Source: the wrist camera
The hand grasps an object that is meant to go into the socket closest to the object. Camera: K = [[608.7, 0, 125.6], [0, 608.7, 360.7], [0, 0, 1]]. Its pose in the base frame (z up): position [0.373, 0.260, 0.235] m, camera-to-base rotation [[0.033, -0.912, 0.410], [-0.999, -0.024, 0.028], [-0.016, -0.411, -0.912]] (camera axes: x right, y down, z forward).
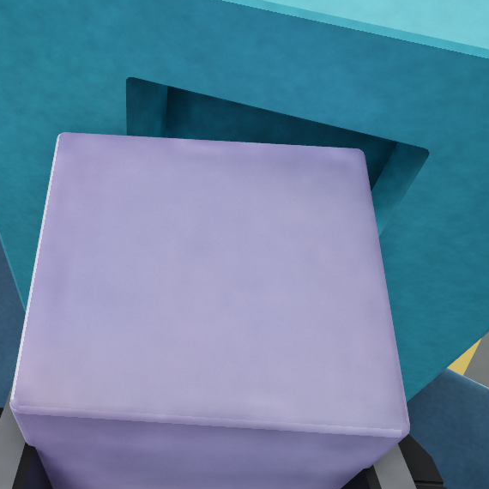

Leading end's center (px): (194, 233)
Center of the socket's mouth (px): (247, 209)
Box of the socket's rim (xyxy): [125, 75, 432, 307]
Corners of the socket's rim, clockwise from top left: (125, 75), (432, 150), (335, 307), (128, 247)
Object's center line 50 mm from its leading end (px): (188, 475)
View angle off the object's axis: 51 degrees
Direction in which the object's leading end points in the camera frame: [0.07, -0.89, 0.45]
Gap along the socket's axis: 8.8 mm
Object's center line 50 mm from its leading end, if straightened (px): (109, 464)
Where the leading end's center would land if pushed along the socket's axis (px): (207, 200)
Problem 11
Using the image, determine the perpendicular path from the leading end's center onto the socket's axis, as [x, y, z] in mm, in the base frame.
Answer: [-2.5, -8.0, 0.4]
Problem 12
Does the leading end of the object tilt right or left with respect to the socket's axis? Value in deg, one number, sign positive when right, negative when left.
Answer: -15
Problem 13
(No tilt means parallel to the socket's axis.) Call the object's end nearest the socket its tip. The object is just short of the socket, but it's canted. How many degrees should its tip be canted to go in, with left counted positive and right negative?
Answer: -15°
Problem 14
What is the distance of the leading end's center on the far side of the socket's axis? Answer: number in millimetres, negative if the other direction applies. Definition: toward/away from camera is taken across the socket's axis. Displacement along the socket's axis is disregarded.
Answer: 1.1
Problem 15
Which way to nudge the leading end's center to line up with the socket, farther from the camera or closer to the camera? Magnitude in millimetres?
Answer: Closer, 1.1 mm
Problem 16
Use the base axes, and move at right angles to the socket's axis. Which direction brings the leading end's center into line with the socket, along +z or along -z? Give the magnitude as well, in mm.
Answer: +z, 0.4 mm
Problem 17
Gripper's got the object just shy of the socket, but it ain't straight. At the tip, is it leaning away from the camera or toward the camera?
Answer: Away
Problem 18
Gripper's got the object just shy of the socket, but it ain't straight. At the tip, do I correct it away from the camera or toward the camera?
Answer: Toward
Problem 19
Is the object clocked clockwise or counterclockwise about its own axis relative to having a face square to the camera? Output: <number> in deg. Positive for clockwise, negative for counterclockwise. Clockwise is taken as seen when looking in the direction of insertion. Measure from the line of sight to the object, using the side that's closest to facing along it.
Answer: 4
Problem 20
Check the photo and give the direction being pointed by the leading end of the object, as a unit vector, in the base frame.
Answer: [1.00, -0.04, -0.05]
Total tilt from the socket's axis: 16 degrees
